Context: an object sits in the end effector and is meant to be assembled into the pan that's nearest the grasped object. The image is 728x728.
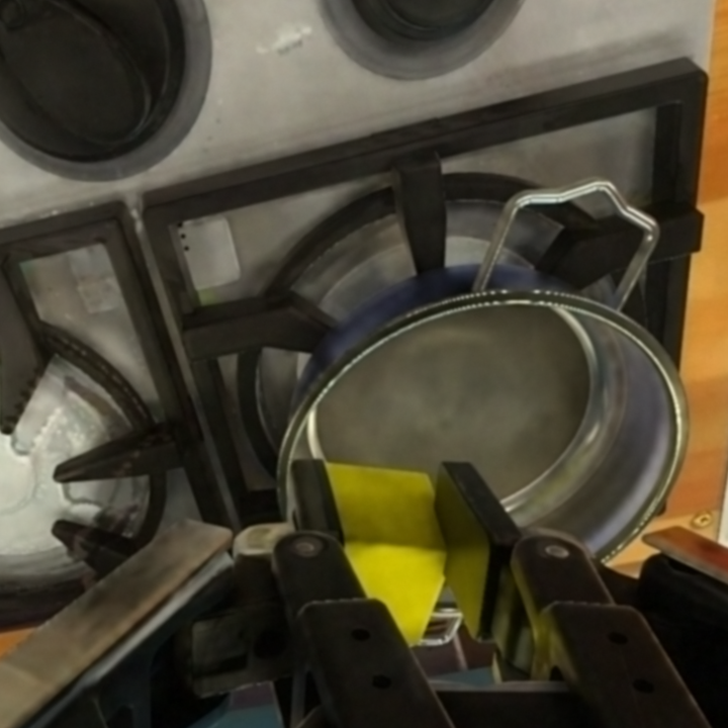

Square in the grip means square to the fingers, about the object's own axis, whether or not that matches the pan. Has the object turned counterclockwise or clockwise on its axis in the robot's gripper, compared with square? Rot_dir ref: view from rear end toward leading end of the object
Clockwise
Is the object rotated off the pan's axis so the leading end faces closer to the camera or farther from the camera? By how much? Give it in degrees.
Farther, 1°
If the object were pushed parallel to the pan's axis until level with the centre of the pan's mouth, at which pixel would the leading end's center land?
[353, 502]
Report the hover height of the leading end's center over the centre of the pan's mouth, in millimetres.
4 mm
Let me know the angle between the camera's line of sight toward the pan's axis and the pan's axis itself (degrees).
41°
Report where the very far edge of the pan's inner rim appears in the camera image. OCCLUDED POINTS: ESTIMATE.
[507, 601]
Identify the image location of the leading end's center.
[355, 513]
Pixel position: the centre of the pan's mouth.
[478, 478]
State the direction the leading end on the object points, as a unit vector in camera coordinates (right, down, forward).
[-0.02, -0.56, 0.83]
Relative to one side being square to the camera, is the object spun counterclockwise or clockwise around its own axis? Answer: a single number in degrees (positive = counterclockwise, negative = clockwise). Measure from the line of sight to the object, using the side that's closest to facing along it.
-22
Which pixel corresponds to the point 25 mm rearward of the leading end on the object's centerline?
[370, 584]
